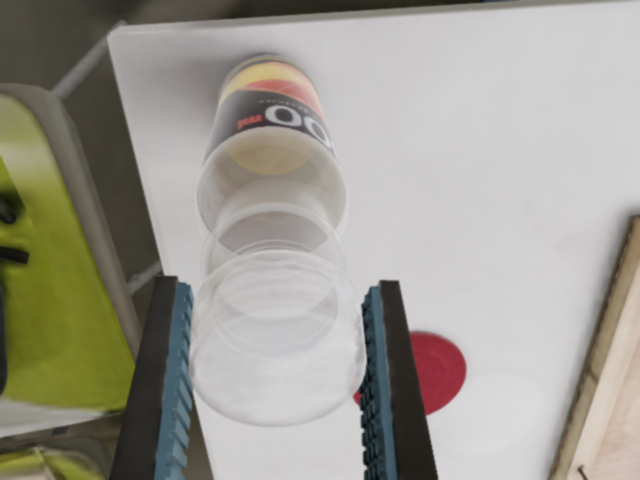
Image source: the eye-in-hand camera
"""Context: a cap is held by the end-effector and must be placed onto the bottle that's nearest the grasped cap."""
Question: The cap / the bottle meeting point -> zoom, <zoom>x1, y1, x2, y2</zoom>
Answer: <zoom>150, 200, 390, 440</zoom>
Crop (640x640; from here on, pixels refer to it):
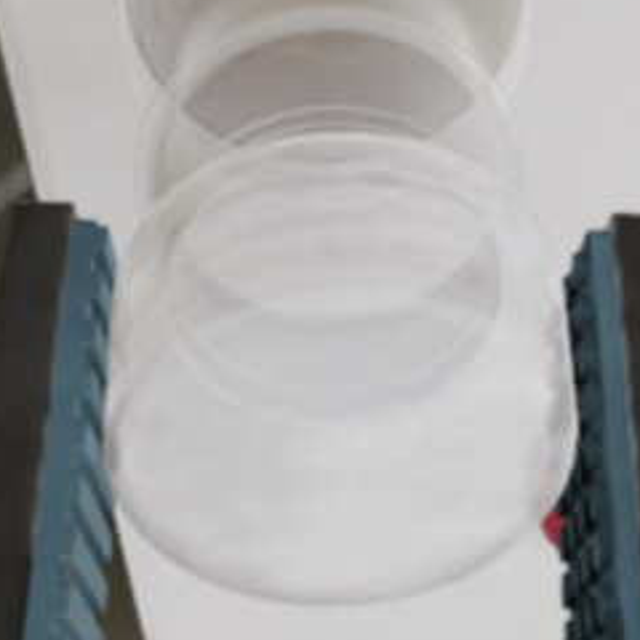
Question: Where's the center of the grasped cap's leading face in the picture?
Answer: [339, 302]
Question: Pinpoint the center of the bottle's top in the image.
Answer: [335, 274]
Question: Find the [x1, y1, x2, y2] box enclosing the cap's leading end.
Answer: [114, 123, 560, 452]
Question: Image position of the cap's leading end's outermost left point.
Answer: [113, 310]
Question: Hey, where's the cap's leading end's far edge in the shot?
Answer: [342, 452]
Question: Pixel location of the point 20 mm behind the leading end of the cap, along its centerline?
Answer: [344, 467]
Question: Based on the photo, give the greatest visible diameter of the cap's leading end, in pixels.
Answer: 446 px
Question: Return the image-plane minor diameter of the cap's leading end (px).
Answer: 329 px
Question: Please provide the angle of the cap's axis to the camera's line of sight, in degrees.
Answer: 43°
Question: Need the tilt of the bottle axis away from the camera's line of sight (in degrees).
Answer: 37°
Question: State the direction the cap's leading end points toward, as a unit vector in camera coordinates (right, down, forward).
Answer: [-0.09, -0.58, 0.81]
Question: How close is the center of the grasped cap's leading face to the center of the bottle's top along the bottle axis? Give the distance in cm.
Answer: 0.4 cm
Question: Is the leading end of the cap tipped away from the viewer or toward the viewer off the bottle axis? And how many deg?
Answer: Toward, 5°
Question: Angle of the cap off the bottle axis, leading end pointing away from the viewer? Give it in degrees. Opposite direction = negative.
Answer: -5
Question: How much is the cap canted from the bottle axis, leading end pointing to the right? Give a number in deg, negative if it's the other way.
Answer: 0
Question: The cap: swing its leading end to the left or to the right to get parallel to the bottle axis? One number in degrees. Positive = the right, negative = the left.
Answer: 0
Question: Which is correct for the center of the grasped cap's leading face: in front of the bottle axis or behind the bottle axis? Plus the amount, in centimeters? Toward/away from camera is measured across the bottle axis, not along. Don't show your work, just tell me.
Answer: Behind, 0.1 cm
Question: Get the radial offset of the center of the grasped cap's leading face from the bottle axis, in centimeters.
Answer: 0.1 cm
